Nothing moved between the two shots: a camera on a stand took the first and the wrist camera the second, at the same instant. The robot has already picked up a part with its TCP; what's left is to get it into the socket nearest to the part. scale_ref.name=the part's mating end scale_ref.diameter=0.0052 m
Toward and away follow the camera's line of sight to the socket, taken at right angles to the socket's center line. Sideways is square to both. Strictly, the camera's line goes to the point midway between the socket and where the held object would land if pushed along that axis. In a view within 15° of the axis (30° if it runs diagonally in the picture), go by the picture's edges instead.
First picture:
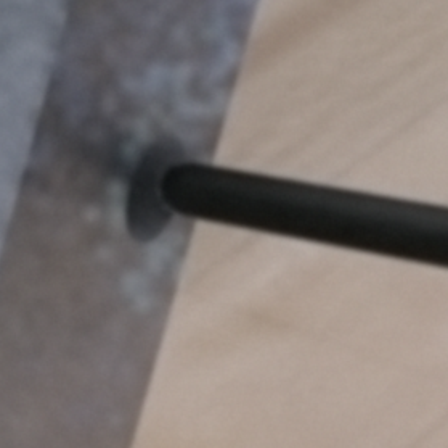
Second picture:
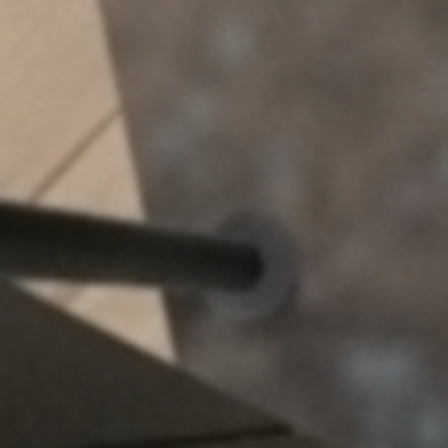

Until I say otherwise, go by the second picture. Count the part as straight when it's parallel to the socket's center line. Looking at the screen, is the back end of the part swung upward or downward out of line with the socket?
downward
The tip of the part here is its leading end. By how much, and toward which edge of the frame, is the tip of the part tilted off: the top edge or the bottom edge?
10° toward the top edge
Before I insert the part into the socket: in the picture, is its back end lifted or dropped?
Dropped
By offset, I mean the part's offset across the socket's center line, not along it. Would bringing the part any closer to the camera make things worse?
Yes
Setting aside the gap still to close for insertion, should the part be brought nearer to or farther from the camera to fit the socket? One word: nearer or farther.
farther
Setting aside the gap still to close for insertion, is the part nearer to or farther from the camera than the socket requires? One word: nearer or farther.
nearer
